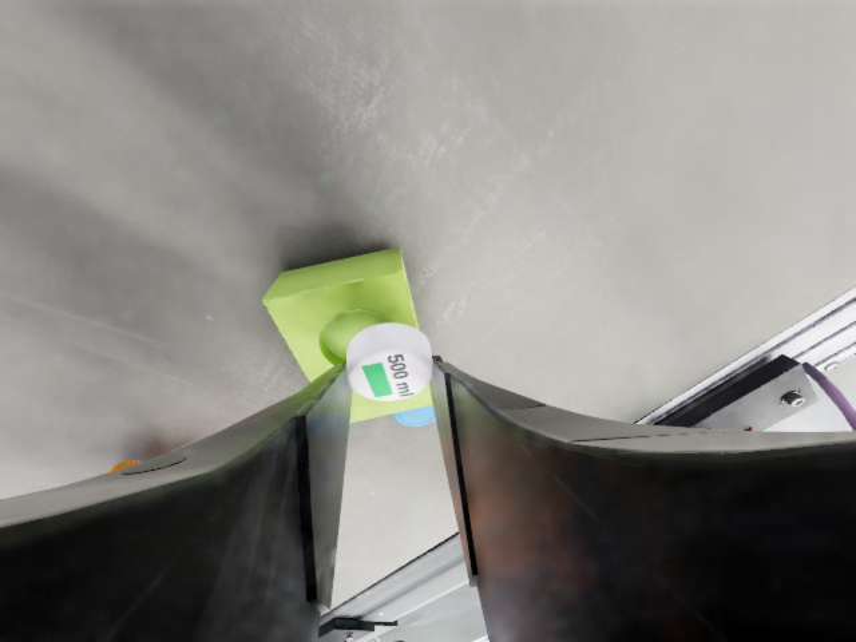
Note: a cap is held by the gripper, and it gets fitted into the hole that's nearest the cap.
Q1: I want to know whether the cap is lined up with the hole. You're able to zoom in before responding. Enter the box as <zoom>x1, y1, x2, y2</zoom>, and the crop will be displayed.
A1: <zoom>250, 240, 500, 490</zoom>
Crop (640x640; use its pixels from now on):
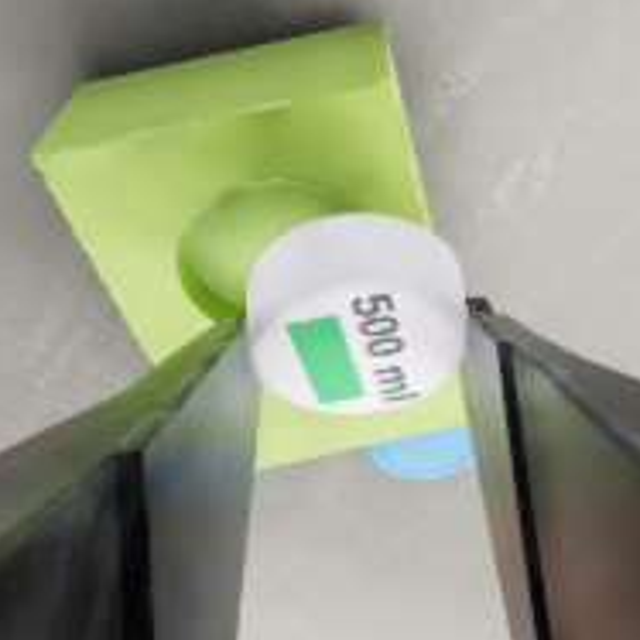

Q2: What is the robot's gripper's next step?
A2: Swing the cap's rear end 8.2° toward the camera, pivoting on its leading end. Shift the cap 12.1 mm left and 7.4 mm away from the camera. Then push it straight in.

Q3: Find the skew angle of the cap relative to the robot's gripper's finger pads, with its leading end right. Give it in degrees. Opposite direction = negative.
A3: 0.0

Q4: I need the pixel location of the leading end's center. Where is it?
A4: [357, 291]

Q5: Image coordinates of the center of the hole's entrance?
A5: [283, 266]

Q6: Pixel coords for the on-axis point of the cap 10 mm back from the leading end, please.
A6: [359, 343]

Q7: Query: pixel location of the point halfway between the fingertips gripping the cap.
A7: [359, 298]

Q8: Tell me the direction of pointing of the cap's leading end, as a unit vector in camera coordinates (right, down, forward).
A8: [-0.13, -0.66, 0.74]

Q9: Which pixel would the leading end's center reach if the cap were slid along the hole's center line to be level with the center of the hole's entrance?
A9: [355, 234]
